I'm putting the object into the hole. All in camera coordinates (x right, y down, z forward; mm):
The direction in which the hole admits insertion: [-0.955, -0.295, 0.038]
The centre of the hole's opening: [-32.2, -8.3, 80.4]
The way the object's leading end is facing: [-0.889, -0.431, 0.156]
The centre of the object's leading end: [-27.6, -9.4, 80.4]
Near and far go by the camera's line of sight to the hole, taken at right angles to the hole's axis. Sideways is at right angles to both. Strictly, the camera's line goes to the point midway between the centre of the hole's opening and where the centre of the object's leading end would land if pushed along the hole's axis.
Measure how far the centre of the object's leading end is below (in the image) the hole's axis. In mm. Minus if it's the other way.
-2

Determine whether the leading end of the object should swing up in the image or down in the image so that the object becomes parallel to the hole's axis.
down

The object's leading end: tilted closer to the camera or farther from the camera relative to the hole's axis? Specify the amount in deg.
7° farther
